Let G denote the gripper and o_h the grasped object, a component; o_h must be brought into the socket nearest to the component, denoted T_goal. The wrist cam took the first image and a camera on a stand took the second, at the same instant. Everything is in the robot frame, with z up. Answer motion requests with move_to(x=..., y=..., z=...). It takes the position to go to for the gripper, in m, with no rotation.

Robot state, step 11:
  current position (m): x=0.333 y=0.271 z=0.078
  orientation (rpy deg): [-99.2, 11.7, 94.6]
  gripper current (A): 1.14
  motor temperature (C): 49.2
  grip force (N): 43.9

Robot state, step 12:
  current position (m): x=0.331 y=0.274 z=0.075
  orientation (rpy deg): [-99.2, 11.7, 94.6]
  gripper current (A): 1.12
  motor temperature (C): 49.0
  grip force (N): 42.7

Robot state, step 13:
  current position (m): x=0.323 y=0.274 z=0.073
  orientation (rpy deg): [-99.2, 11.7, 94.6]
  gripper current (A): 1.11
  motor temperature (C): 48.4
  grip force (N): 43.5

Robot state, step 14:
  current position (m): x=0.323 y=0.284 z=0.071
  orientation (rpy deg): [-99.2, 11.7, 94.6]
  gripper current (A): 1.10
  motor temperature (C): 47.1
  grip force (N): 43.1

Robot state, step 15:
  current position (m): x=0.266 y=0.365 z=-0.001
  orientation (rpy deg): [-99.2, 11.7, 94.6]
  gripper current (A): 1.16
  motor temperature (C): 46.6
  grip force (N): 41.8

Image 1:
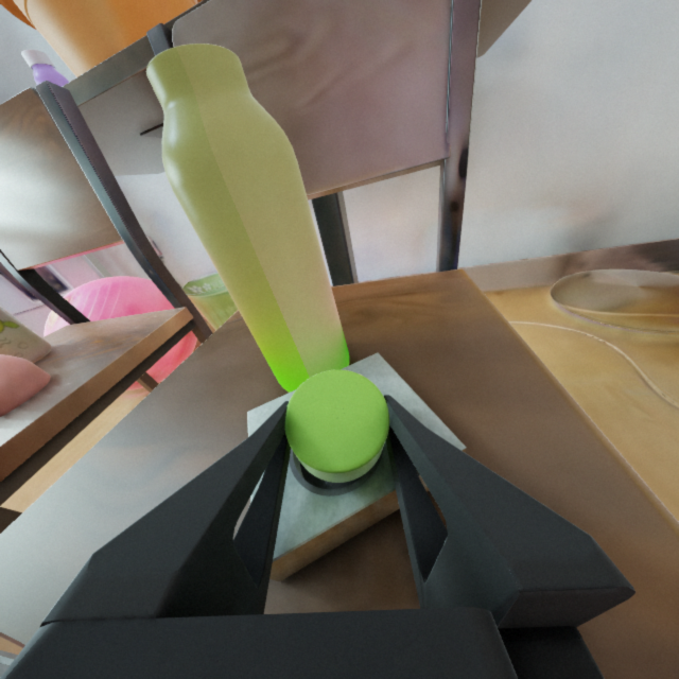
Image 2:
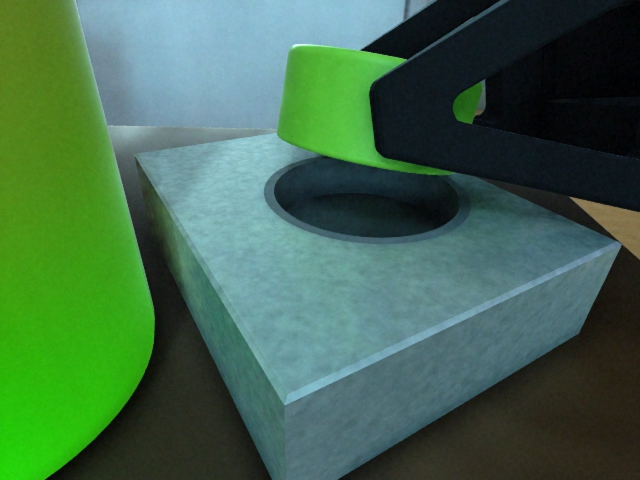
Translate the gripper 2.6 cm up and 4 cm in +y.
move_to(x=0.266, y=0.405, z=0.025)
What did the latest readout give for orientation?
[-99.2, 11.7, 94.6]
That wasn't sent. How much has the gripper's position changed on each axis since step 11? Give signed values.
x=-0.067 y=0.094 z=-0.079
